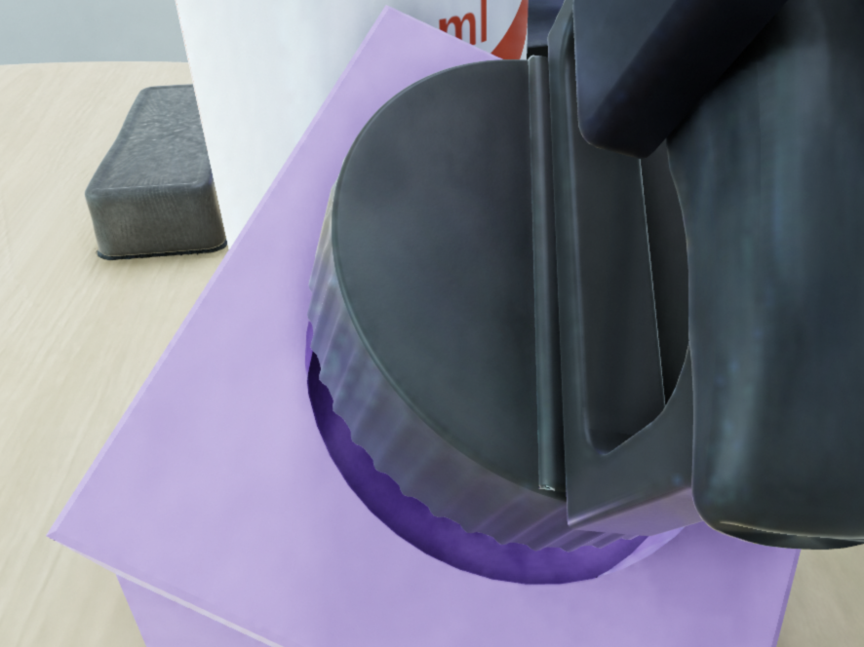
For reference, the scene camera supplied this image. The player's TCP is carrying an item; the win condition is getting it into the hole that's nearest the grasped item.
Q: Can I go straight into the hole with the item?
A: No. Tilt the item's rear end 8 degrees left and 5 degrees toward the bottom of the picture, pivoting on its leading end. Move the item 0.9 mm right and 2.3 mm toward the bottom of the picture. Then slide it straight in.
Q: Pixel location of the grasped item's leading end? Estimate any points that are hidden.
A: (532, 328)
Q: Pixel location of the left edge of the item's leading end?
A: (306, 297)
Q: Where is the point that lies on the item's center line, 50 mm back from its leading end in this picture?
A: (716, 100)
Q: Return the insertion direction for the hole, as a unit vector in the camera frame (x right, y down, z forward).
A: [-0.17, 0.35, 0.92]
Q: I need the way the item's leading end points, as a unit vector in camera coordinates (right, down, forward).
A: [-0.30, 0.42, 0.86]
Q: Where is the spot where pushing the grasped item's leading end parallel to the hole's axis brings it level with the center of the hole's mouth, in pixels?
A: (524, 343)
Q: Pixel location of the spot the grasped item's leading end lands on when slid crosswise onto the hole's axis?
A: (539, 343)
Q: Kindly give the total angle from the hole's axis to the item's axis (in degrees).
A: 9 degrees
